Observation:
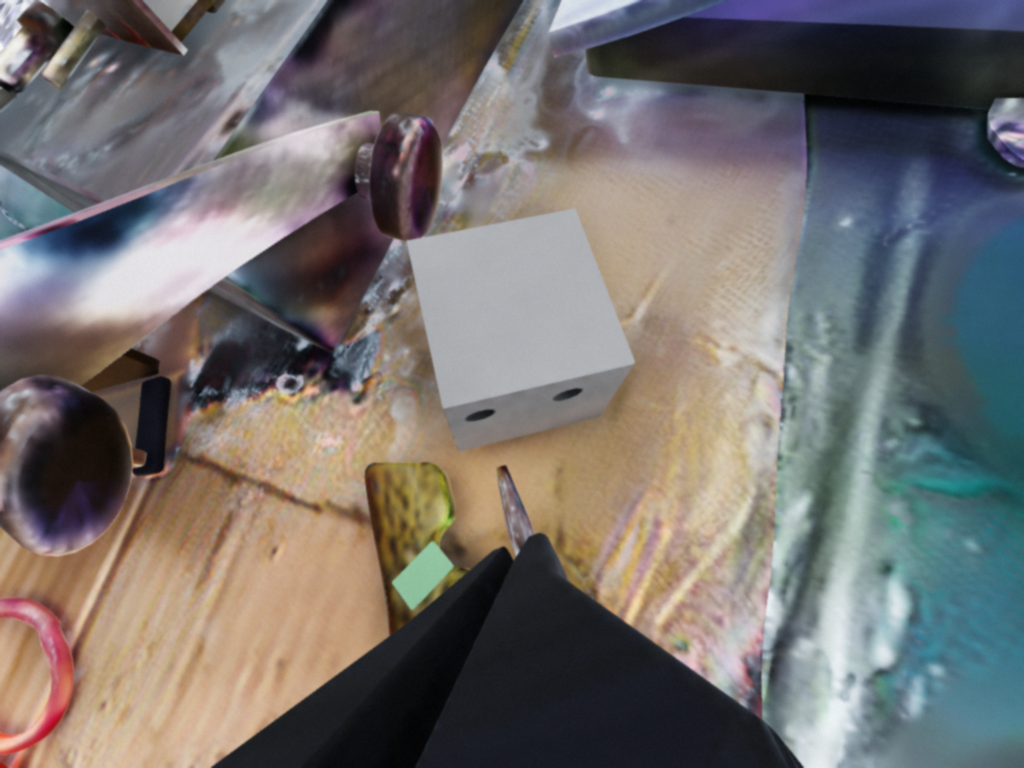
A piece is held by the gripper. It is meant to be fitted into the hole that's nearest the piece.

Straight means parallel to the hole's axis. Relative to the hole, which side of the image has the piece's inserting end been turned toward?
Left
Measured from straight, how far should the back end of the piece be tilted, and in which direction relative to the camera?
7°, away from the camera
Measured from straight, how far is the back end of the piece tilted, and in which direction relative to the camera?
7°, toward the camera
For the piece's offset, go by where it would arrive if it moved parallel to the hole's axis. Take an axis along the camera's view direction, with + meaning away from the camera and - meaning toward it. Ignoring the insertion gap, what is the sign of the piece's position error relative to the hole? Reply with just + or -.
-
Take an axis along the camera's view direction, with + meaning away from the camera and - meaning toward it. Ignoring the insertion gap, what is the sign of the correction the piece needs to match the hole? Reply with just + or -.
+
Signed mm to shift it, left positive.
1.8 mm
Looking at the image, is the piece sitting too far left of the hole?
No
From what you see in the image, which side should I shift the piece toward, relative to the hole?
The left
